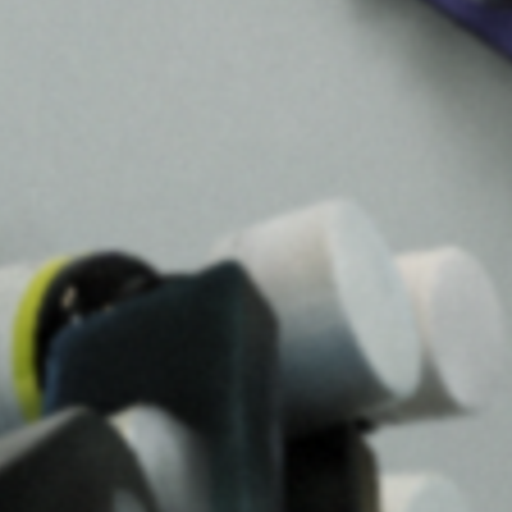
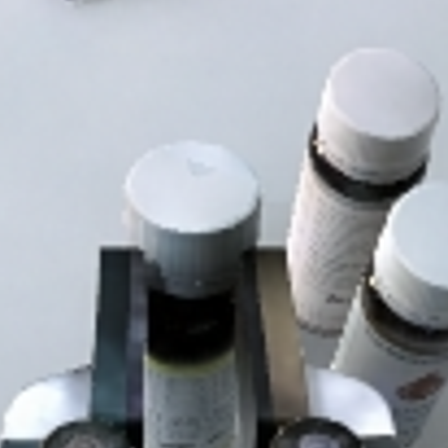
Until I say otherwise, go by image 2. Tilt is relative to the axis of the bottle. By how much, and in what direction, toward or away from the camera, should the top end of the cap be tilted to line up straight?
15° toward the camera
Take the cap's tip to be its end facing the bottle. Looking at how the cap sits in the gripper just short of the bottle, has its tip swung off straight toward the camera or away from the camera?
Its tip has swung 15° toward the camera.
